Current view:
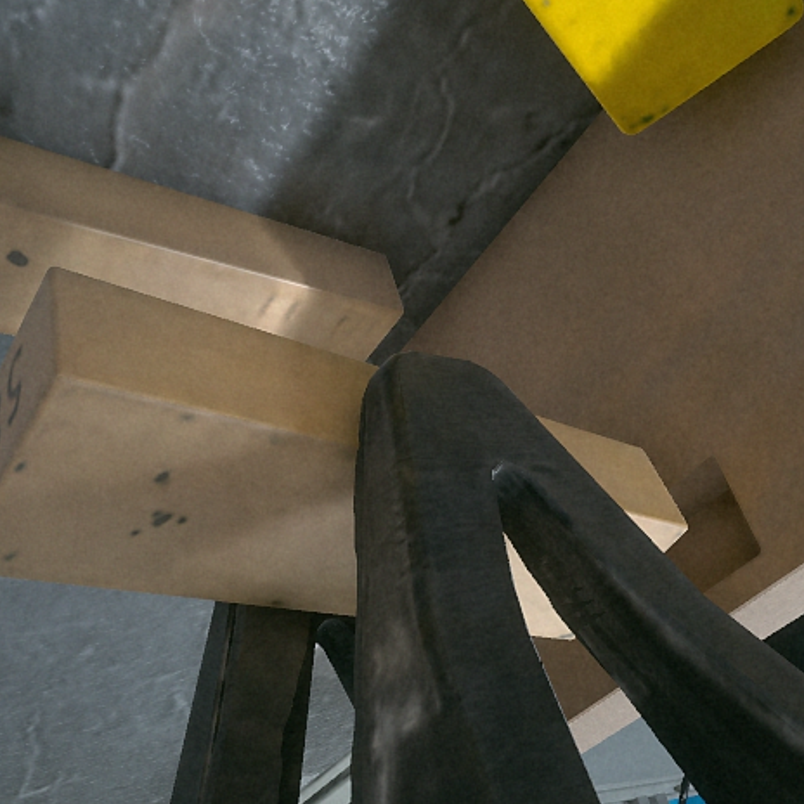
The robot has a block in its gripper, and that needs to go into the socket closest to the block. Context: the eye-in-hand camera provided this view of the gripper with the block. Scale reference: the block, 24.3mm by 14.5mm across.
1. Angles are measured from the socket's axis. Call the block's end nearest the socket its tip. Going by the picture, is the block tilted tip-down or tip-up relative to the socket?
tip-down
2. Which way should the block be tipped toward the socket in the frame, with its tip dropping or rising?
rising
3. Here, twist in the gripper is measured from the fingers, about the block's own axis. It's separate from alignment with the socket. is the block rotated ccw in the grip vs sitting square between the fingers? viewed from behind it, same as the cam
yes
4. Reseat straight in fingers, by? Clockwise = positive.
+10°
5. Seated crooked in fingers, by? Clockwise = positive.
-10°
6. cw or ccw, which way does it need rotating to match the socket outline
cw
